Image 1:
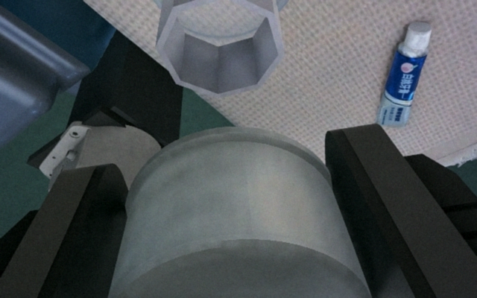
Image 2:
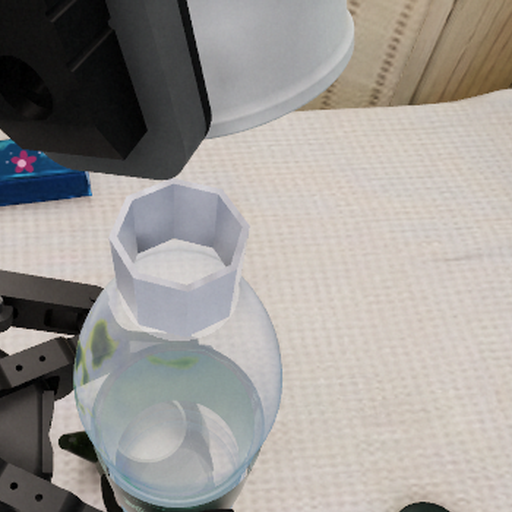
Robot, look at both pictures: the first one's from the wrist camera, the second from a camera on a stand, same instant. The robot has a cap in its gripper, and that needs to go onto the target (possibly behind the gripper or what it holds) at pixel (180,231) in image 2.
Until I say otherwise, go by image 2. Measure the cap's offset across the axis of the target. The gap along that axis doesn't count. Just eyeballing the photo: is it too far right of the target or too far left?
It's too far right.

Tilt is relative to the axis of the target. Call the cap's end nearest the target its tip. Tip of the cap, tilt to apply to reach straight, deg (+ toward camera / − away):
-11°

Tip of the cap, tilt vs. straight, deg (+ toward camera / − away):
11°

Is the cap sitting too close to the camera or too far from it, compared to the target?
Too close

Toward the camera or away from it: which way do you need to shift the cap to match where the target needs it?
Away

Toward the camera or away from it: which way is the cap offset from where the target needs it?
Toward

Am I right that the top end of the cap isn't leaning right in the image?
Yes
